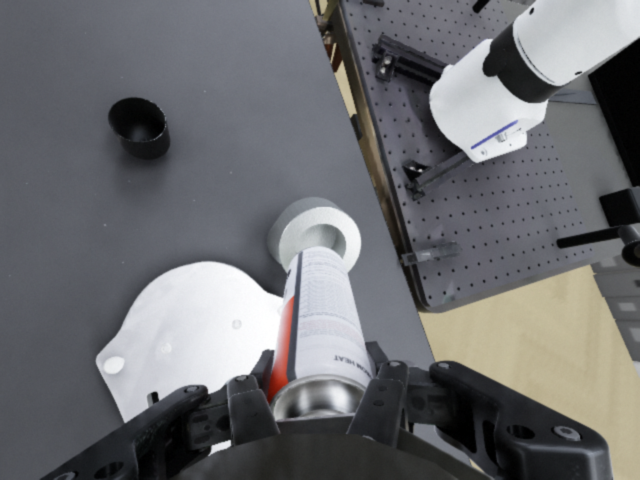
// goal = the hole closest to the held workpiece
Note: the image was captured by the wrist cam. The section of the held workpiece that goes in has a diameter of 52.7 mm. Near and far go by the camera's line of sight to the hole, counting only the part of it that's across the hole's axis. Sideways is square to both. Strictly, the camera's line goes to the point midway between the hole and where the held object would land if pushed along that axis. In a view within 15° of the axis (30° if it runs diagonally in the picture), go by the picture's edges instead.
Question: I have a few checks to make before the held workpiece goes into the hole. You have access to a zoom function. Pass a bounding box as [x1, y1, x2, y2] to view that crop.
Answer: [220, 100, 560, 440]
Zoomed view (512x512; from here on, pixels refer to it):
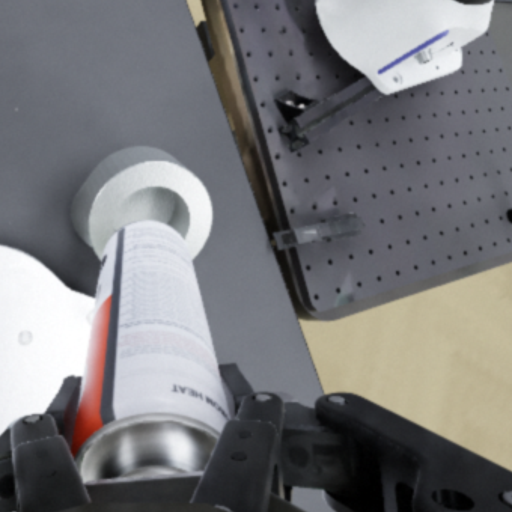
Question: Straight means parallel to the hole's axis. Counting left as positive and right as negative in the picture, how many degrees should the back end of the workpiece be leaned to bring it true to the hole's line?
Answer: -10.9°
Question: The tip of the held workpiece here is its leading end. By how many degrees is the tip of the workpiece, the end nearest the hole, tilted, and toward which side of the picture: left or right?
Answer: 10.9° to the right
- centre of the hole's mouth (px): (152, 223)
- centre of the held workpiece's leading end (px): (146, 258)
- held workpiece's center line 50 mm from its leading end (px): (148, 306)
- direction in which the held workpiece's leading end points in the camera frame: [-0.03, -0.37, 0.93]
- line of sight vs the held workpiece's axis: 27.9°
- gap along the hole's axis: 37 mm
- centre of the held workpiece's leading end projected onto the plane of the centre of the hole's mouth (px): (134, 234)
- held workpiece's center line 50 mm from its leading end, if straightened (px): (169, 304)
